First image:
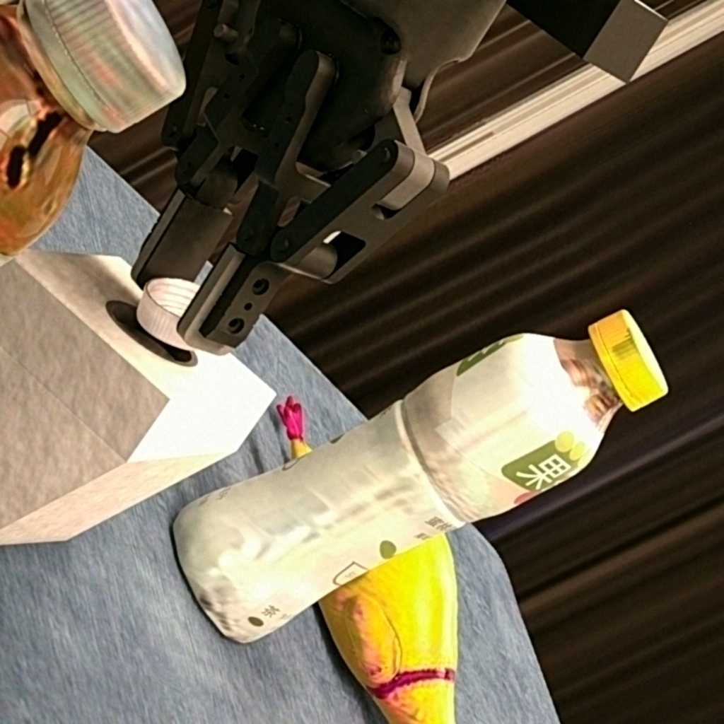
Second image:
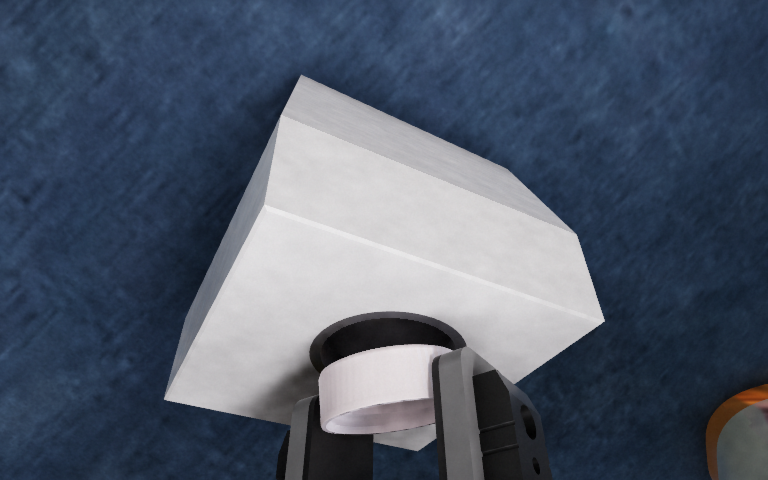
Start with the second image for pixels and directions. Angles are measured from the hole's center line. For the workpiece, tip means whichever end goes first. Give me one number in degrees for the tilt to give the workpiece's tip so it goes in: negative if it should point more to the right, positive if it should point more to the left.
-7°

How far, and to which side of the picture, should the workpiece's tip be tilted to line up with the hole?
7° to the right

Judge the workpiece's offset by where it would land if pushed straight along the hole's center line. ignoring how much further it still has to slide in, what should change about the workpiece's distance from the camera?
make it farther

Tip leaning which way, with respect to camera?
Toward the camera.

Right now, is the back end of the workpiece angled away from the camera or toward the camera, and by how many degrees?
Away from the camera, 13 degrees

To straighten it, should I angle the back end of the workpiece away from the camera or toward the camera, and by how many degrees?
Toward the camera, 13 degrees
